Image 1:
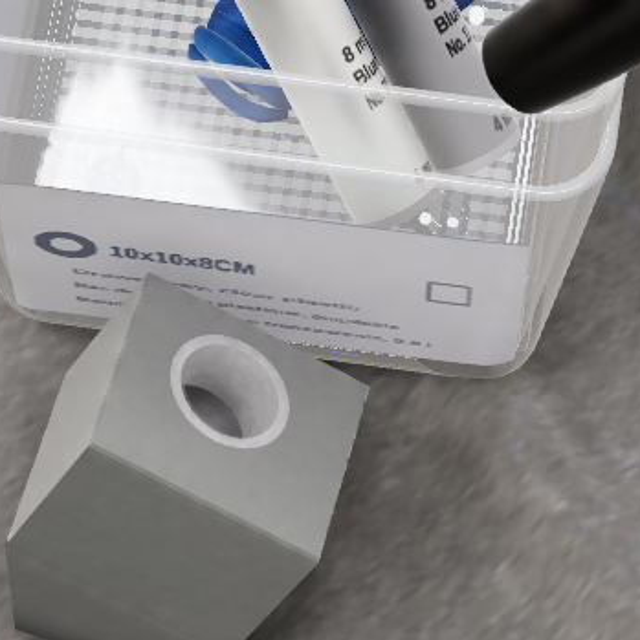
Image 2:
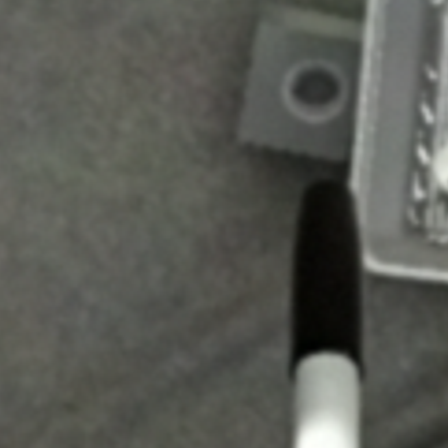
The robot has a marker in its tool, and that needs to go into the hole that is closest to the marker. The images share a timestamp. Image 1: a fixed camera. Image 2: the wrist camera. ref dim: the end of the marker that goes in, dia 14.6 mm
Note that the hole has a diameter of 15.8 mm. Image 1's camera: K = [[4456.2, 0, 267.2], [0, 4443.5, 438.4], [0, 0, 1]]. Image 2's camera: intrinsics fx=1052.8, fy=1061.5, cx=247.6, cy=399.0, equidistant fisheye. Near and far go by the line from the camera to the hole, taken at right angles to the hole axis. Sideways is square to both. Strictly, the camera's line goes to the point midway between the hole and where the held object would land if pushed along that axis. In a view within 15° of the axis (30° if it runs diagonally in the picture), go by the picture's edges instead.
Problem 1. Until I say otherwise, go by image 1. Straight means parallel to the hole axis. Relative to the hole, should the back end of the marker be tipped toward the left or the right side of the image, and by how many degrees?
Toward the left side, 16 degrees

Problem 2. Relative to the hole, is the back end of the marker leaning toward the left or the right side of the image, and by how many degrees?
Toward the right side, 16 degrees

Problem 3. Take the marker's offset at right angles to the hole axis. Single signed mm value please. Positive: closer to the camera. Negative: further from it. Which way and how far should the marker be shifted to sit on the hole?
3.7

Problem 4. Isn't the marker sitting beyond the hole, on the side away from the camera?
Yes
